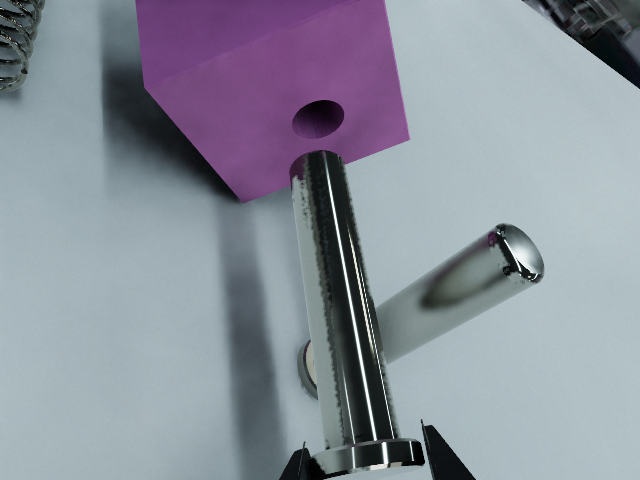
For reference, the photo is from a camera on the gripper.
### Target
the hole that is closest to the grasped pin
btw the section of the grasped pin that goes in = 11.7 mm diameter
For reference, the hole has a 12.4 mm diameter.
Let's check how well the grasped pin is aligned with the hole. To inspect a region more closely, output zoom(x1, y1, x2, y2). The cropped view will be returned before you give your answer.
zoom(130, 50, 470, 390)
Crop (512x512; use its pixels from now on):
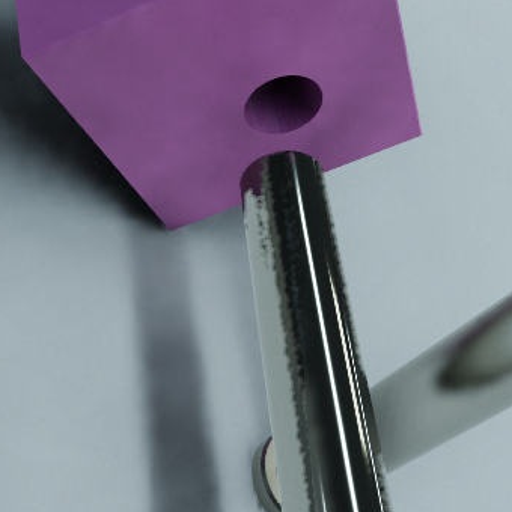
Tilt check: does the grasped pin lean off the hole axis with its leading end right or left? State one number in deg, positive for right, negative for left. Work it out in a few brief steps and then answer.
Leading end at (281, 174)
30 mm back along its center line: (314, 374)
If it were straight, that would be at (341, 371)
The difference has a component of 26.4 px left
At about 8.51 px/mm, that's 26.4 / 8.51 = 3.1 mm
Its rear end leans asin(3.1 / 30) = 6° that way, so its leading end points right
Answer: 6
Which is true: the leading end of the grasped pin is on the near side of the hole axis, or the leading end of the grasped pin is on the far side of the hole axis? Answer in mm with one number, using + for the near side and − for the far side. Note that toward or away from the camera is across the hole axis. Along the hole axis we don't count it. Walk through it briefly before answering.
Leading end at (281, 174), hole at (283, 106)
Gap along the axis ≈ 15.6 mm
Pushed straight in, it lands at (256, 92)
Its miss has a component of 21.1 px to the near side
Scale that way ≈ 4.62 px/mm
Offset = 21.1 / 4.62 = 4.6 mm
Answer: 4.6
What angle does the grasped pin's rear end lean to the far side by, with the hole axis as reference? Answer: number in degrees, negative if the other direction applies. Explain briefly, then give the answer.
If it were straight, the grasped pin would be seen about 53° from end-on
It's seen about 51° from end-on
Its rear end leans 53 - 51 = 2° to the near side, so its leading end points to the far side
Answer: -2
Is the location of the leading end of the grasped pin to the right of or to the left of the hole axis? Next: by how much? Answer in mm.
left, 3.3 mm
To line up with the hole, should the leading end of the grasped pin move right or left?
right
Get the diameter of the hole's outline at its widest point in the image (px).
81 px
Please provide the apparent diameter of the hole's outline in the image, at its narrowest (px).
55 px
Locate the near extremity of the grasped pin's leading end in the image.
(272, 147)
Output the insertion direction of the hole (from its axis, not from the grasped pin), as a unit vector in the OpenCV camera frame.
[-0.24, -0.85, 0.47]
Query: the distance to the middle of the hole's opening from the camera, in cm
11.6 cm
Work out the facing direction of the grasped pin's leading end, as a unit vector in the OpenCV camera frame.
[-0.13, -0.85, 0.51]
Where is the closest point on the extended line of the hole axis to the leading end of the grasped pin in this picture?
(309, 185)
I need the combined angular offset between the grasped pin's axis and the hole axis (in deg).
6°
